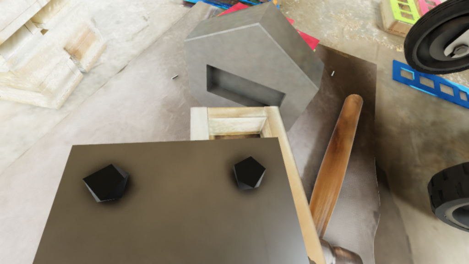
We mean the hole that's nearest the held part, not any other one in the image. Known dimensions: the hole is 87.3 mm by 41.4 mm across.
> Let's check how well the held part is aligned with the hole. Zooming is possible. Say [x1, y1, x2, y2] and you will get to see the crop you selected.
[180, 40, 330, 190]
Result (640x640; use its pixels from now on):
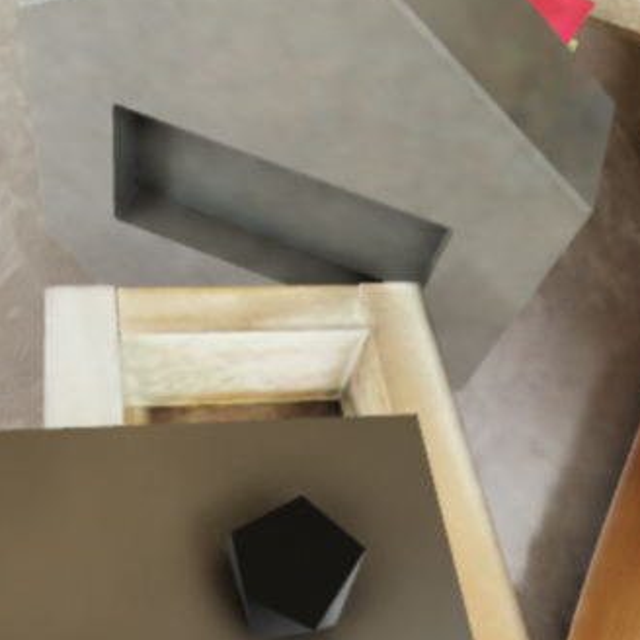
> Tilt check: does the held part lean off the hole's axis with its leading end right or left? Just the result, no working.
Left
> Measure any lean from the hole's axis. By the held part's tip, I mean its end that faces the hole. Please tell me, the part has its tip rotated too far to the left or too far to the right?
Too far to the left.
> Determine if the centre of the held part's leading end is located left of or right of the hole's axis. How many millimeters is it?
Right, 3.6 mm
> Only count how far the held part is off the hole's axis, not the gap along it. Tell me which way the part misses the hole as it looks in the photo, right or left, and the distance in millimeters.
Right, 3.6 millimeters
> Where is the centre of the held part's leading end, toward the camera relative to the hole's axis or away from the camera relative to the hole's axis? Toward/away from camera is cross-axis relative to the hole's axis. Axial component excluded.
Toward
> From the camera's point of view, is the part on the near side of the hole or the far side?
The near side.
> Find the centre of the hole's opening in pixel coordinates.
[267, 223]
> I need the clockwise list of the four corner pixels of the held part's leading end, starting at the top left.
[44, 283], [421, 280], [376, 371], [54, 380]
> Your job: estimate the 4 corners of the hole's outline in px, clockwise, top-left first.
[112, 102], [455, 230], [402, 329], [114, 218]
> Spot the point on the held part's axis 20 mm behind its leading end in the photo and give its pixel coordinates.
[240, 405]
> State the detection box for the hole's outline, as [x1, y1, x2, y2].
[112, 102, 455, 329]
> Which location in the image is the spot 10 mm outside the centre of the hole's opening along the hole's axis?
[253, 250]
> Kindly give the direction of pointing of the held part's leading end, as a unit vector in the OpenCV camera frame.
[-0.12, -0.85, 0.52]
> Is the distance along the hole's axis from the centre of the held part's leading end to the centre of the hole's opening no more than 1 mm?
No
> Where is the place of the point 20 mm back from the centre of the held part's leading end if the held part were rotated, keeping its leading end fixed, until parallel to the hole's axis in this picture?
[197, 400]
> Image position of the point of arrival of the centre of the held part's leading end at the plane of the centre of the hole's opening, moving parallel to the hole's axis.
[281, 226]
